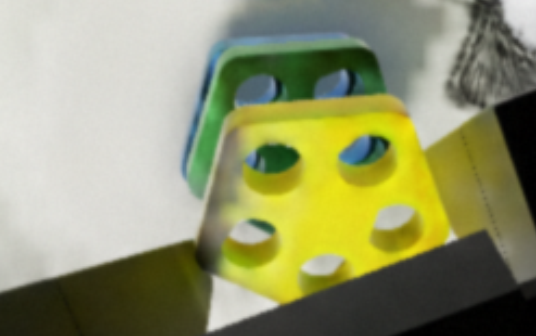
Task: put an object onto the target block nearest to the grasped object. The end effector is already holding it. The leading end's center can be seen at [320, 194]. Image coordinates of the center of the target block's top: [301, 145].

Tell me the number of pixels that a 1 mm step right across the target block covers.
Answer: 4.3
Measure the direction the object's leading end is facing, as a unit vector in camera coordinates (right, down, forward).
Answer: [-0.15, -0.40, 0.90]
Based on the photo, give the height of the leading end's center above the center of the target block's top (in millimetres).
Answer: 18.3 mm
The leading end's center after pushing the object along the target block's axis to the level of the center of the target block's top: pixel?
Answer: [304, 157]
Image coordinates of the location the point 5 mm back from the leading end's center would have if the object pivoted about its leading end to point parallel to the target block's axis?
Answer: [325, 206]
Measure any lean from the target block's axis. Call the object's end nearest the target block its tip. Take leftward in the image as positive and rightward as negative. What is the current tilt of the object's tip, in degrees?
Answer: -7°
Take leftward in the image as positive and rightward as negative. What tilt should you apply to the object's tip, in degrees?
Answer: 7°
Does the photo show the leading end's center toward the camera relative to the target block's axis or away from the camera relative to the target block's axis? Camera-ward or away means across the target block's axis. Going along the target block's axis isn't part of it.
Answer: away
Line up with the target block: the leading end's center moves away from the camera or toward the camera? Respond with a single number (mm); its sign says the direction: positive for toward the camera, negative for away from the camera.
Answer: 3.3
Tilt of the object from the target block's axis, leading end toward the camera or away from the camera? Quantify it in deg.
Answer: toward, 4°
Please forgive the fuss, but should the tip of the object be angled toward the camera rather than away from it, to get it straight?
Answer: No
